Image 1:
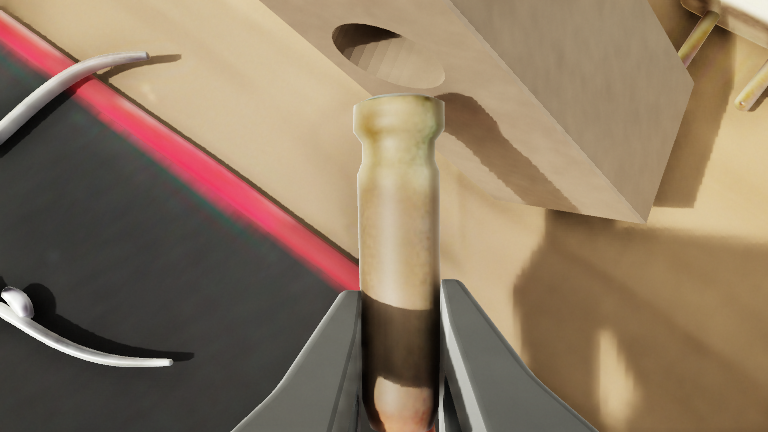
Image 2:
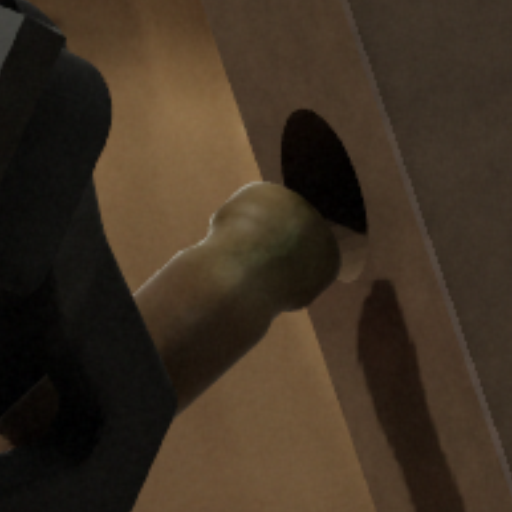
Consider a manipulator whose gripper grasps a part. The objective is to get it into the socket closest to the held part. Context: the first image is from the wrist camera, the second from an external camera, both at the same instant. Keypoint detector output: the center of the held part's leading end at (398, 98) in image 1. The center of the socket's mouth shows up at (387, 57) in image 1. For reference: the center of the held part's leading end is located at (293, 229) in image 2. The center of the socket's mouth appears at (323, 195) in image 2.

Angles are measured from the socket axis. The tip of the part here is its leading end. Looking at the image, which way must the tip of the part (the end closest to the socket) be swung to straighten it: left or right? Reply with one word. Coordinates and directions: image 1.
right
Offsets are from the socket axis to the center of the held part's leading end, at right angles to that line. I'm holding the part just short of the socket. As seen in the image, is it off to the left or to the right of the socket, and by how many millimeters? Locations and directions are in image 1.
To the right, 4.3 mm
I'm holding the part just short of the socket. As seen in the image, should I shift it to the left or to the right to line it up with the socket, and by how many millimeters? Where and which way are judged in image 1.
To the left, 4.3 mm
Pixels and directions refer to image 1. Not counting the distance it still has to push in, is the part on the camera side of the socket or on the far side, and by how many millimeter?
On the camera side, 0.8 mm.
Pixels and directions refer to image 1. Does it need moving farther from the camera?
Yes.
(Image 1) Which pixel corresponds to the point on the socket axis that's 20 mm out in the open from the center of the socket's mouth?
(339, 166)
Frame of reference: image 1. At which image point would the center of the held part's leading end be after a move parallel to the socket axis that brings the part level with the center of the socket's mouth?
(412, 66)
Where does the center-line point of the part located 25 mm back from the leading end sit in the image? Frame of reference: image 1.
(405, 254)
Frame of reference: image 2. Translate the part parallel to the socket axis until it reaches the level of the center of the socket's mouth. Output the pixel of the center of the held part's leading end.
(342, 213)
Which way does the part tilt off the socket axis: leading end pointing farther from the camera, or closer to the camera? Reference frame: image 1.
closer
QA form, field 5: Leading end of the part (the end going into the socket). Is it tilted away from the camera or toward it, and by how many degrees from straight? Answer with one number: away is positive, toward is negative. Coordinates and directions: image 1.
-7°
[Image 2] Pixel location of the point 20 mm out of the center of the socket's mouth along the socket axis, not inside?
(154, 247)
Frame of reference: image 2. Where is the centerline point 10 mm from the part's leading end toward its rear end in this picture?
(236, 286)
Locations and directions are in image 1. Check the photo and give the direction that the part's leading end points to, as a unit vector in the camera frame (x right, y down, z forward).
[-0.04, -1.00, 0.04]
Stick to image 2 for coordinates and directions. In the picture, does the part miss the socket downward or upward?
It misses downward in the picture.
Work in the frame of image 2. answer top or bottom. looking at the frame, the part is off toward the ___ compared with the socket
bottom
